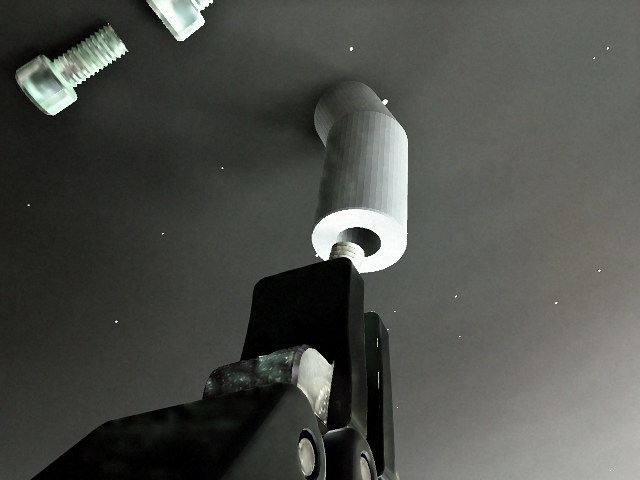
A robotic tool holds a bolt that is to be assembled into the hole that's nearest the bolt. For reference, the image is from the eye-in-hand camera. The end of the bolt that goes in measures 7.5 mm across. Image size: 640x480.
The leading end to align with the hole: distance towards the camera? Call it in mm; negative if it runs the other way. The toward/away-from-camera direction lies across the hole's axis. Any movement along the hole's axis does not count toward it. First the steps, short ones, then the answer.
Leading end at [347, 252], hole at [358, 242]
Gap along the axis ≈ 5.0 mm
Pushed straight in, it lands at [349, 235]
Its miss has a component of 6.0 px towards the camera
Scale that way ≈ 2.92 px/mm
Offset = 6.0 / 2.92 = 2.1 mm
Answer: -2.1
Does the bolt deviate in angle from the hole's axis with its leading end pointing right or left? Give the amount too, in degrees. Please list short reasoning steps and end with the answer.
Leading end at [347, 252]
10 mm back along its center line: [338, 288]
If it were straight, that would be at [344, 287]
The difference has a component of 5.6 px left
At about 4.72 px/mm, that's 5.6 / 4.72 = 1.2 mm
Its tail end leans asin(1.2 / 10) = 7° that way, so its leading end points right
Answer: right, 7°
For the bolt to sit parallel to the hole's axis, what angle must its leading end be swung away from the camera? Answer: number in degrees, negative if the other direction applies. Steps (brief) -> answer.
If it were straight, the bolt would be seen about 49° from end-on
It's seen about 54° from end-on
Its tail end leans 54 - 49 = 5° away from the camera, so its leading end points towards the camera
Answer: 5
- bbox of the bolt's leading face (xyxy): [331, 241, 364, 262]
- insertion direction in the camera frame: [0.11, -0.74, 0.67]
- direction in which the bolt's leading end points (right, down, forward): [0.23, -0.77, 0.60]
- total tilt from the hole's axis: 8°
